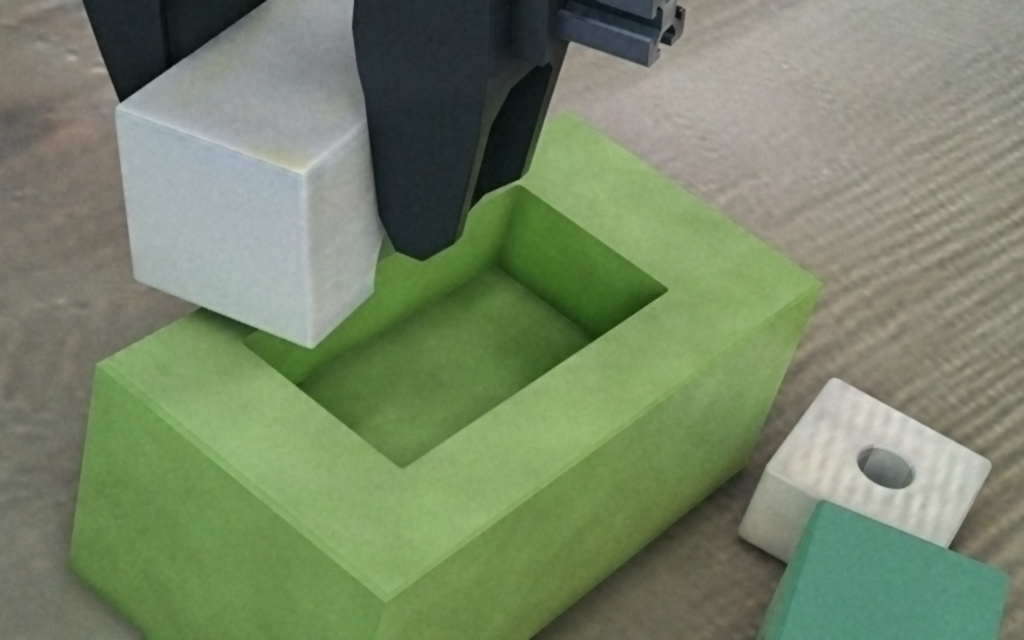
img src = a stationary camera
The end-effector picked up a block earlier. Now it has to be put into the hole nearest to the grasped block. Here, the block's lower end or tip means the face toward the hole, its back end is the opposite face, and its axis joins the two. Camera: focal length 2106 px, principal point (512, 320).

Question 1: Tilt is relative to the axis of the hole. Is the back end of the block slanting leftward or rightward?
It slants leftward.
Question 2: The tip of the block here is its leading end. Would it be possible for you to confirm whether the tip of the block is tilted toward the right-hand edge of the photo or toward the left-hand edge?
It is tilted toward the right-hand edge.
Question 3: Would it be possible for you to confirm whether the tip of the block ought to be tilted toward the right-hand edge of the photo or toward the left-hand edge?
It ought to be tilted toward the left-hand edge.
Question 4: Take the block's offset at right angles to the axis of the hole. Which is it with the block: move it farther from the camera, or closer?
Move it closer to the camera, 9.1 mm.
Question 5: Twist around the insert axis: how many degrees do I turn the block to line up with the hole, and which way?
9°, clockwise
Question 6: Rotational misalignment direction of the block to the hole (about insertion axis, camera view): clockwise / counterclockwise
counterclockwise
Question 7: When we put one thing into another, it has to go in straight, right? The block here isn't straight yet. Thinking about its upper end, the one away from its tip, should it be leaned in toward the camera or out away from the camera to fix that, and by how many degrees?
In toward the camera, 2 degrees.
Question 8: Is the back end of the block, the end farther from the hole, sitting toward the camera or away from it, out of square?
Away from it
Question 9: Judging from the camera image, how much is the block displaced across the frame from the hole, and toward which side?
20.8 mm toward the left
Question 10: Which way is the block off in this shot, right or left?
It's off to the left.
